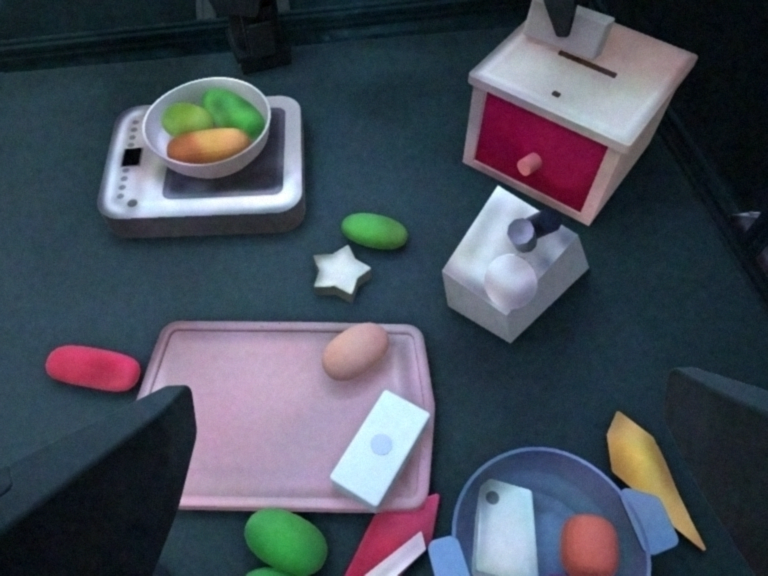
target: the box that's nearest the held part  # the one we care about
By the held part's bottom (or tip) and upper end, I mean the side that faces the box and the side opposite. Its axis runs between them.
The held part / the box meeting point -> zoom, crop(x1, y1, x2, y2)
crop(330, 0, 760, 430)
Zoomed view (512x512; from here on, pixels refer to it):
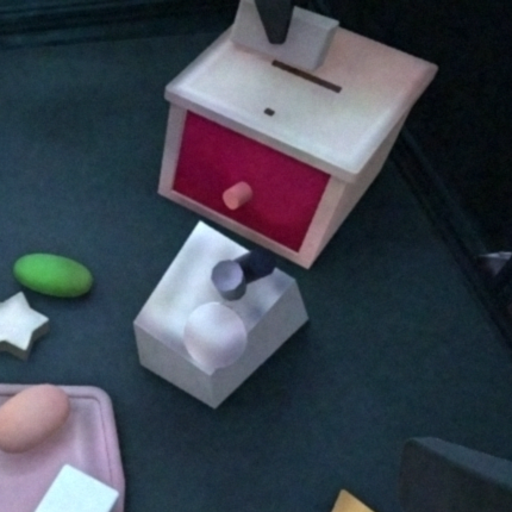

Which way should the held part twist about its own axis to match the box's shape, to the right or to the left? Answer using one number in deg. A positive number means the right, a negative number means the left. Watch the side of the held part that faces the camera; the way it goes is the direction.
-2.4

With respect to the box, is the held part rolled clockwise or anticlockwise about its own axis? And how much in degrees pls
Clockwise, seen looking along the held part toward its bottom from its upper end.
anticlockwise, 2.4 degrees

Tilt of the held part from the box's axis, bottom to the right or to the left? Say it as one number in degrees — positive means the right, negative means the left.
-3.2

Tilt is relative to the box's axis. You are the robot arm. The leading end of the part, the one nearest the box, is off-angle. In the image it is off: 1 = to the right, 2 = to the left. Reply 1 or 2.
2

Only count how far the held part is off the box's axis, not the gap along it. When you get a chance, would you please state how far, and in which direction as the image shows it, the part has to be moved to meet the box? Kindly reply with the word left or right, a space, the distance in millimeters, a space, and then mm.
right 25.6 mm

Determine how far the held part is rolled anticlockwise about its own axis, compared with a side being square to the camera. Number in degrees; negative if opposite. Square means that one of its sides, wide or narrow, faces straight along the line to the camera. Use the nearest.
-14.8

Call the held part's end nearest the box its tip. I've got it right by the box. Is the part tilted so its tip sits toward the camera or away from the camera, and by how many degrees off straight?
Tip toward the camera, 14.9°

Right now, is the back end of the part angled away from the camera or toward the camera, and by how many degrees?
Away from the camera, 14.9 degrees

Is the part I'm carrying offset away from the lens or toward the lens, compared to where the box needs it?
It's offset away from the lens.

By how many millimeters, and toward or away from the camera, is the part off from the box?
16.8 mm away from the camera.

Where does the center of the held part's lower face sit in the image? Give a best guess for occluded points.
(275, 52)

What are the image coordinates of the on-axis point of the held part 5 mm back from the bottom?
(277, 46)

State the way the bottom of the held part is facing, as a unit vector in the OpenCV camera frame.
[-0.14, 0.72, 0.68]

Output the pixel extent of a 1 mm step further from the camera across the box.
0.8

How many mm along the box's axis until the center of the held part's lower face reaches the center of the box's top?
3.8 mm

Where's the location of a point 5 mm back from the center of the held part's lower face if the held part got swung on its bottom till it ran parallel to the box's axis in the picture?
(277, 46)

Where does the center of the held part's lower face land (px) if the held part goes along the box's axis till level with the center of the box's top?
(274, 56)

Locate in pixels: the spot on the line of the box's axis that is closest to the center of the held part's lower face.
(305, 72)
